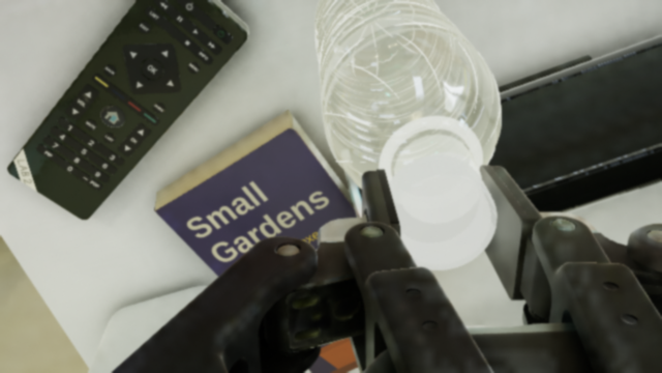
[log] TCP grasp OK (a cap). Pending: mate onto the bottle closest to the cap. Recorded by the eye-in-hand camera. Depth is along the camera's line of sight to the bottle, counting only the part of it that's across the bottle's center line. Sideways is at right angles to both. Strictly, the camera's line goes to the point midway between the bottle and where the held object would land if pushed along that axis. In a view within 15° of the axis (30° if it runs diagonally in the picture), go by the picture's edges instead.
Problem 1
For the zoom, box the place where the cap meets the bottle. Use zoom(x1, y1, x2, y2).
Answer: zoom(320, 110, 510, 300)
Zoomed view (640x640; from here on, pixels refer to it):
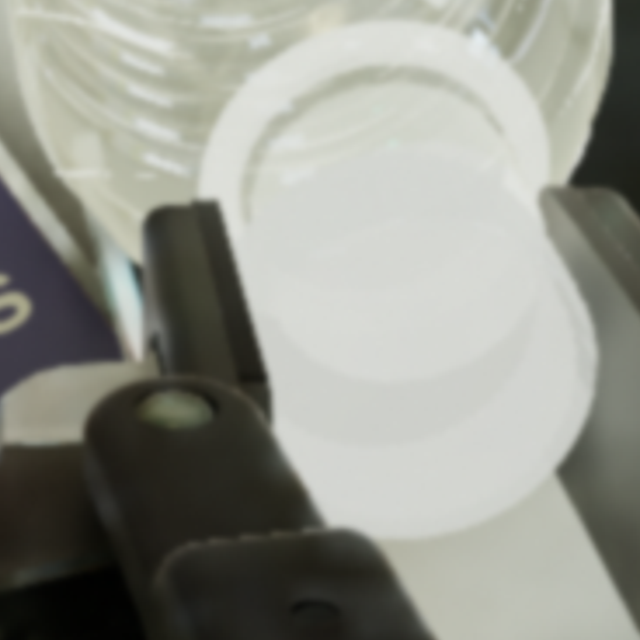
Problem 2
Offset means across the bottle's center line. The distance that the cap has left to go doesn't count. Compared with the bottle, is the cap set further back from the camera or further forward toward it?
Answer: Further back
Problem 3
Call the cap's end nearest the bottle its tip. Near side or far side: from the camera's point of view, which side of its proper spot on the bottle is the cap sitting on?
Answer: Far side
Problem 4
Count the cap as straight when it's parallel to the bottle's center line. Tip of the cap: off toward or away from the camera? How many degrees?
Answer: Away, 7°
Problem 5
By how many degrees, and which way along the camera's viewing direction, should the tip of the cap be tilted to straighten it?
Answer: 7° toward the camera
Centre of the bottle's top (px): (408, 266)
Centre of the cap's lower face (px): (385, 312)
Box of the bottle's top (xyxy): [268, 141, 547, 382]
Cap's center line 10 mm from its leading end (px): (407, 366)
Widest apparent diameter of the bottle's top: 287 px
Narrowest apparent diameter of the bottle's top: 236 px
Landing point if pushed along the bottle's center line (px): (376, 288)
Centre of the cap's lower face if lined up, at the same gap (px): (417, 289)
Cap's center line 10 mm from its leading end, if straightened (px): (410, 379)
